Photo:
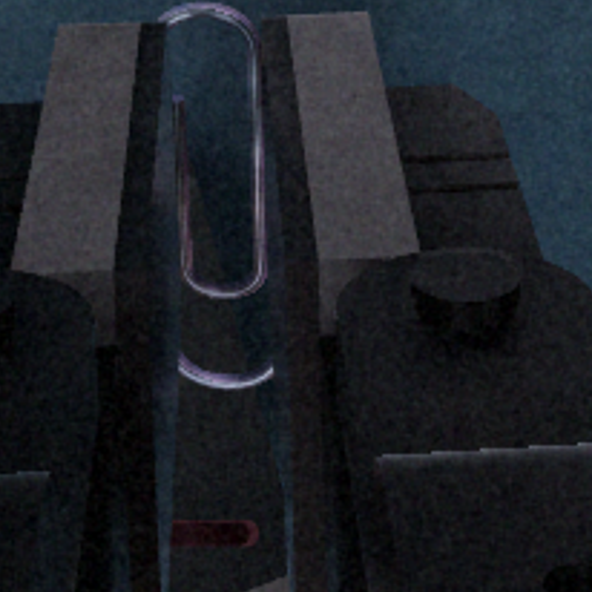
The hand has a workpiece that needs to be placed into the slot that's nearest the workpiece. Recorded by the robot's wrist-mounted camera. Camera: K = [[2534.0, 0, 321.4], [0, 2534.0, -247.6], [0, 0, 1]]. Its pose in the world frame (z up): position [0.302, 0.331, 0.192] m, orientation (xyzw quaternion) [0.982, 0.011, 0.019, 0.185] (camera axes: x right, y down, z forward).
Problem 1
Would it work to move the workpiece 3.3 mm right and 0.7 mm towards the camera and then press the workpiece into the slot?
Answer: No. That move goes the wrong way. Tilt the workpiece's back end 3° right, pivoting on its leading end. Turn it 7° counterclockwise, as seen from its back end. Move the workpiece 3.3 mm left and 0.7 mm towards the camera. Then slide it straight in.
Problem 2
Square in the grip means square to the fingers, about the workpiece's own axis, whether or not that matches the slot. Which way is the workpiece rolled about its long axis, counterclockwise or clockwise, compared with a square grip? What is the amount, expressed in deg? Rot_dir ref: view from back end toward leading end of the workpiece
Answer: Clockwise, 7°
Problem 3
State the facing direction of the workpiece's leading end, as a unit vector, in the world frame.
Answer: [0.05, -1.00, 0.00]
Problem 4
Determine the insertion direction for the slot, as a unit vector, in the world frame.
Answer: [0.00, -1.00, 0.00]
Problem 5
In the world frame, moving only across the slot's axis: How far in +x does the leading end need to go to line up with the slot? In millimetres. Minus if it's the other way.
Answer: -3.3
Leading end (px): (227, 388)
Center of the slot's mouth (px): (176, 533)
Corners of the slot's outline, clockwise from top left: (104, 521), (249, 521), (249, 545), (102, 545)
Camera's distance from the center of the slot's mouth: 17.9 cm
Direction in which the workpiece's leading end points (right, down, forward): [0.02, 0.93, 0.37]
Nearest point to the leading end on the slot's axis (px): (177, 395)
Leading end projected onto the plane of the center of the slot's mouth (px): (225, 526)
